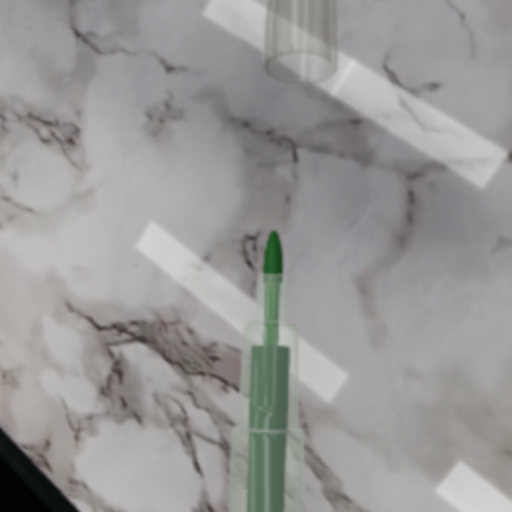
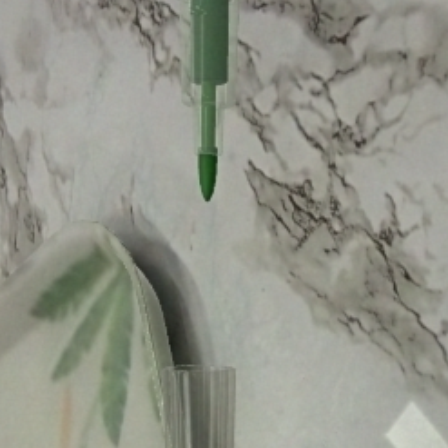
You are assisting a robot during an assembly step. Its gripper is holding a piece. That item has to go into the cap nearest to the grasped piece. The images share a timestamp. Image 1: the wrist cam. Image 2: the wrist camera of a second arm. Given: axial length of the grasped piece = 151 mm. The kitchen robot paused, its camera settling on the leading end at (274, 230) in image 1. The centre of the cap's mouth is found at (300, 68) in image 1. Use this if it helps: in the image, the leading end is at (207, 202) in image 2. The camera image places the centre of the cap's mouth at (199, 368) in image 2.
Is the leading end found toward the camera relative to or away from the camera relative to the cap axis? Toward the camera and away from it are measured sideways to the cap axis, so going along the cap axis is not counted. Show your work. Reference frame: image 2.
Image 2: leading end at (207, 202), cap at (199, 368)
Image 1: leading end at (274, 230), cap at (300, 68)
Let g be the gap along the axis, d the offset away from image 2's camera, and s the offset to the right in image 2
s ≈ 1.1 mm
In image 2 it looks 22.9 mm out along the axis: 1.0 g + 0.08 d = 22.9
In image 1 it looks -3.1 mm across the axis (right is positive): 0.94 d - 0.33 s = -3.1
Solving: g = 23.1 mm, d = -2.9 mm
Answer: toward
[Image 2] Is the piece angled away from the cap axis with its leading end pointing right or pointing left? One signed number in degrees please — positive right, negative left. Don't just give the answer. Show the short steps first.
Leading end at (207, 202)
20 mm back along its center line: (209, 51)
If it were straight, that would be at (207, 51)
The difference has a component of 1.7 px right
At about 7.42 px/mm, that's 1.7 / 7.42 = 0.2 mm
Its tail end leans asin(0.2 / 20) = 1° that way, so its leading end points left
Answer: -1
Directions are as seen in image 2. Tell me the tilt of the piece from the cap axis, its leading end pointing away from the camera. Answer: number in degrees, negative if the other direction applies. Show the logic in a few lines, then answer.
Leading end at (207, 202)
20 mm back along its center line: (209, 51)
If it were straight, that would be at (207, 51)
The difference has a component of 0.1 px toward the camera
At about 1.66 px/mm, that's 0.1 / 1.66 = 0.1 mm
Its tail end leans asin(0.1 / 20) = 0° that way
Answer: 0
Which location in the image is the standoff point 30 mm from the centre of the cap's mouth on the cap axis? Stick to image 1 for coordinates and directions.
(296, 279)
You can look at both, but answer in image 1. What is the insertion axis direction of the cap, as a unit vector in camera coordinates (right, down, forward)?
[0.03, -0.99, 0.11]
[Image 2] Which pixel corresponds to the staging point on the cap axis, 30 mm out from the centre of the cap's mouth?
(199, 153)
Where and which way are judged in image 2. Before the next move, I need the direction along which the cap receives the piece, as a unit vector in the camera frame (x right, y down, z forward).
[-0.01, 0.99, 0.13]
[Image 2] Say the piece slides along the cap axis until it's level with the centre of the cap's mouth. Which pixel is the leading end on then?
(207, 370)
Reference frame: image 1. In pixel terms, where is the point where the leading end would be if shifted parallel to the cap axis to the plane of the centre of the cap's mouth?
(278, 68)
